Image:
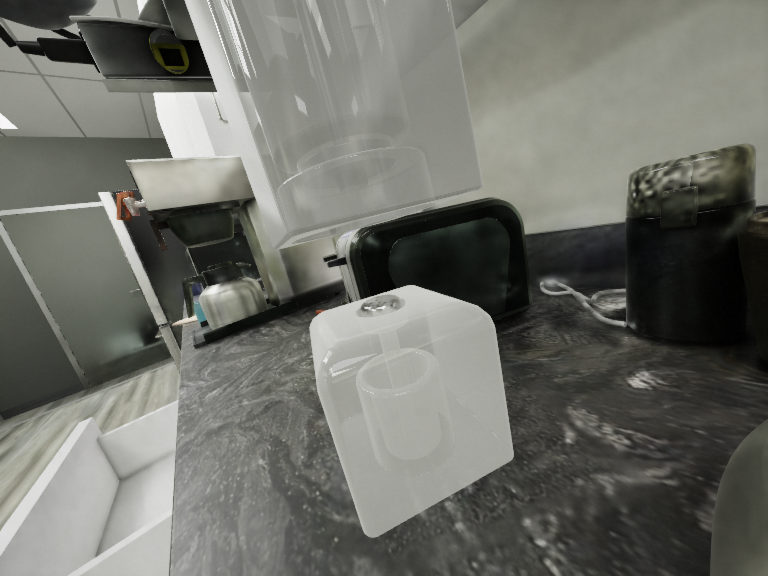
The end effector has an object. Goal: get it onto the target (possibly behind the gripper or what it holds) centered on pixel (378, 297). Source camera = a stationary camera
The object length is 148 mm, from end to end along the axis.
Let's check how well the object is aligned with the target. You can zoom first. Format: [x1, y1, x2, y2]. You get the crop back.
[210, 40, 490, 320]
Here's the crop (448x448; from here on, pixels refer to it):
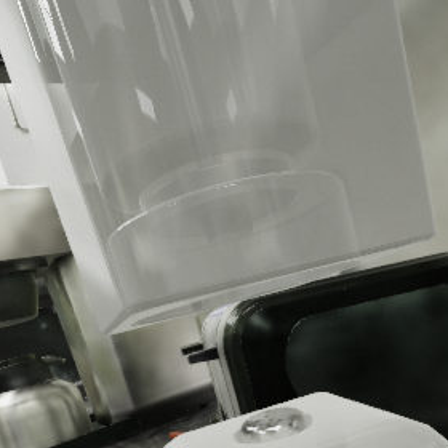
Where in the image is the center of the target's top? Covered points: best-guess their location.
(270, 412)
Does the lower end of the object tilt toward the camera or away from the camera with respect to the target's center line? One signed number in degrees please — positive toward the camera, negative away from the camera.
1
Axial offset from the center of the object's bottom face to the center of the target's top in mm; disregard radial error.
22.3 mm
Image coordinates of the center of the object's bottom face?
(247, 294)
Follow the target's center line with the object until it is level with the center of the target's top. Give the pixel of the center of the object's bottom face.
(276, 414)
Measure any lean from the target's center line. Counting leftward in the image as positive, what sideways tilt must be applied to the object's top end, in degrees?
-2°
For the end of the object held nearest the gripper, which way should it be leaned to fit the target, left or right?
right
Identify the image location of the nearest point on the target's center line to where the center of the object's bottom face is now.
(241, 296)
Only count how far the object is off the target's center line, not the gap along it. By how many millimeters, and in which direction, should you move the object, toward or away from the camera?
2.1 mm away from the camera
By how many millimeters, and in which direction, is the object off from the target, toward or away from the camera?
2.1 mm toward the camera
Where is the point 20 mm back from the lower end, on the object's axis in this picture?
(213, 174)
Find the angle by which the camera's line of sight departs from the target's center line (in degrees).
76°
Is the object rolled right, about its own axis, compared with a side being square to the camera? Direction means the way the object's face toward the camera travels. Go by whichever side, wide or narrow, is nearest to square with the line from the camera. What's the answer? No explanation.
Yes
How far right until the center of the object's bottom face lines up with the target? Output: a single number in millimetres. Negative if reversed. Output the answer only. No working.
-1.1
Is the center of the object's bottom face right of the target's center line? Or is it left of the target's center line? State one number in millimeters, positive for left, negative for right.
-1.1
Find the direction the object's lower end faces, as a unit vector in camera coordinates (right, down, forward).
[0.26, 0.94, 0.21]
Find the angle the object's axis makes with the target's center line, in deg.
2°
